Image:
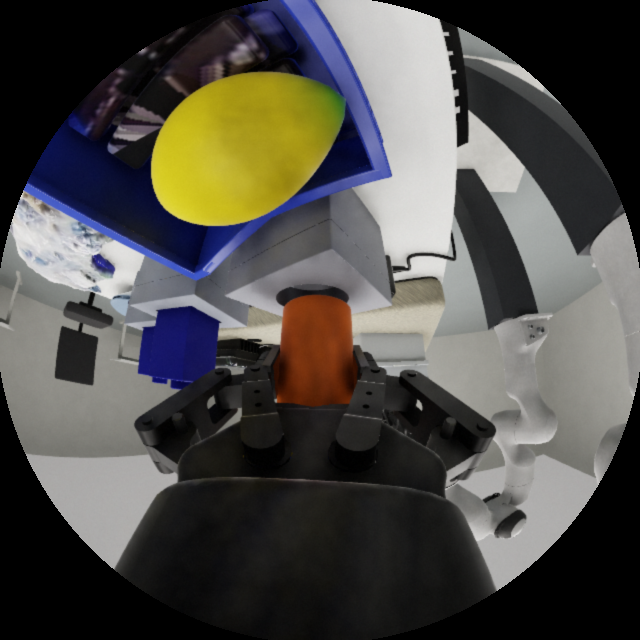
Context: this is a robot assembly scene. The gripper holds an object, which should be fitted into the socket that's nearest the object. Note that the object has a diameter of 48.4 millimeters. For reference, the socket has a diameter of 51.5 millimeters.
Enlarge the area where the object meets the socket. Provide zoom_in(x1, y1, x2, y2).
zoom_in(210, 260, 400, 450)
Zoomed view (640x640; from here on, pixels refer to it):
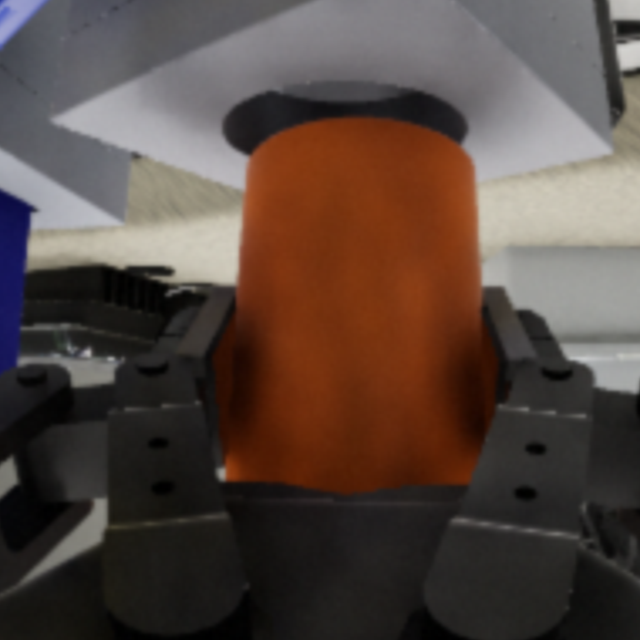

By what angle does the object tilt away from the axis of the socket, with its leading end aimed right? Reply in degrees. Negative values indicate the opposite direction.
1

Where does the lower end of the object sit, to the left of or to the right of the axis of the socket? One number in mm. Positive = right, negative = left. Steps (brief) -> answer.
Leading end at (360, 175), socket at (344, 135)
Gap along the axis ≈ 9.1 mm
Pushed straight in, it lands at (360, 135)
Its miss has a component of 16.2 px right
Scale that way ≈ 4.65 px/mm
Offset = 16.2 / 4.65 = 3.5 mm
Answer: 3.5

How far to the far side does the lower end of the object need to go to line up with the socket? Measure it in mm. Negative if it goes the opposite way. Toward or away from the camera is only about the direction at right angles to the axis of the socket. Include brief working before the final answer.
Leading end at (360, 175), socket at (344, 135)
Gap along the axis ≈ 9.1 mm
Pushed straight in, it lands at (360, 135)
Its miss has a component of 0.2 px to the far side
Scale that way ≈ 1.74 px/mm
Offset = 0.2 / 1.74 = 0.1 mm
Answer: -0.1

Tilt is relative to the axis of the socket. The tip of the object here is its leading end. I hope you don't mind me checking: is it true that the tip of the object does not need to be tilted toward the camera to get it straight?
No

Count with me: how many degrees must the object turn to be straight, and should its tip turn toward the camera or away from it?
8 degrees, toward the camera.

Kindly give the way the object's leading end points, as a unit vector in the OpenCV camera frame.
[0.01, -0.91, 0.42]

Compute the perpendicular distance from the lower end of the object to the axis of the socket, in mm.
3.5
